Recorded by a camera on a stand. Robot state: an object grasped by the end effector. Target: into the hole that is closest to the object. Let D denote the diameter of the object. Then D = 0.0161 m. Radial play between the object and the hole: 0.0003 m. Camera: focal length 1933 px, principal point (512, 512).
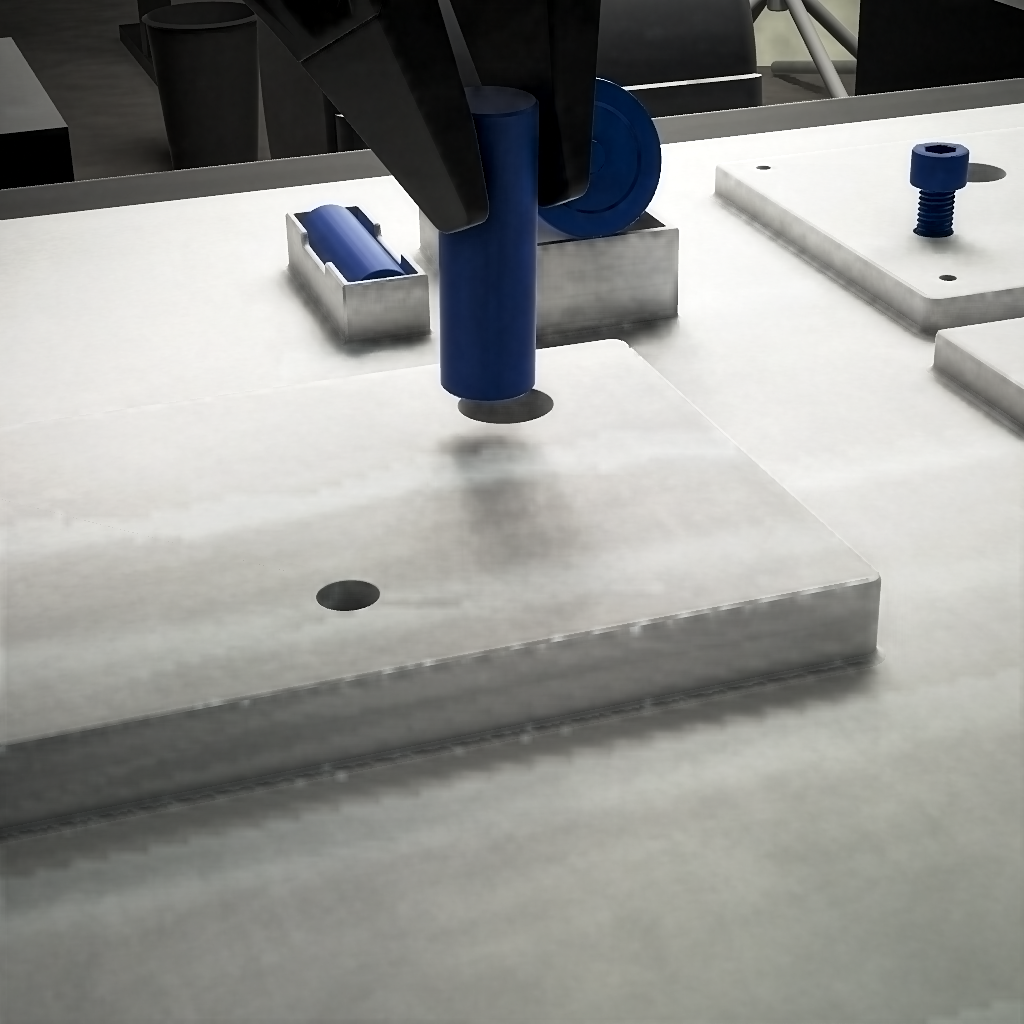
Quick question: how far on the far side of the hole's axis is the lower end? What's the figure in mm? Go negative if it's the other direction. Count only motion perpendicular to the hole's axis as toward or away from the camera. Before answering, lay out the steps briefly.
Lower end at (487, 383), hole at (505, 403)
Gap along the axis ≈ 8.5 mm
Pushed straight in, it lands at (489, 429)
Its miss has a component of 25.0 px to the near side
Scale that way ≈ 2.28 px/mm
Offset = 25.0 / 2.28 = 11.0 mm
=> -11.0

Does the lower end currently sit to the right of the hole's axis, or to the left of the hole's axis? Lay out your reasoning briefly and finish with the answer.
Lower end at (487, 383), hole at (505, 403)
Gap along the axis ≈ 8.5 mm
Pushed straight in, it lands at (489, 429)
Its miss has a component of 17.0 px left
Scale that way ≈ 5.75 px/mm
Offset = 17.0 / 5.75 = 3.0 mm
=> left

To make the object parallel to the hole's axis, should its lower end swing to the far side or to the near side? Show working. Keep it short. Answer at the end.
Lower end at (487, 383)
30 mm back along its center line: (487, 214)
If it were straight, that would be at (483, 212)
The difference has a component of 2.4 px to the near side
At about 1.86 px/mm, that's 2.4 / 1.86 = 1.3 mm
Its top leans asin(1.3 / 30) = 2° that way, so its lower end points to the far side
=> near side

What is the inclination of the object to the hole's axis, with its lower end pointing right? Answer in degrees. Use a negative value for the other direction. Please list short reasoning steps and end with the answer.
Lower end at (487, 383)
30 mm back along its center line: (487, 214)
If it were straight, that would be at (483, 212)
The difference has a component of 4.8 px right
At about 6.16 px/mm, that's 4.8 / 6.16 = 0.8 mm
Its top leans asin(0.8 / 30) = 2° that way, so its lower end points left
=> -2
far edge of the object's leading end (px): (487, 363)
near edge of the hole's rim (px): (506, 423)
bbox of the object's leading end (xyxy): [440, 363, 535, 403]
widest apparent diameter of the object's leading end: 95 px
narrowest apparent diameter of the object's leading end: 40 px
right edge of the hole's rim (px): (553, 402)
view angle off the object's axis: 65°
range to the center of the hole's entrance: 34.2 cm
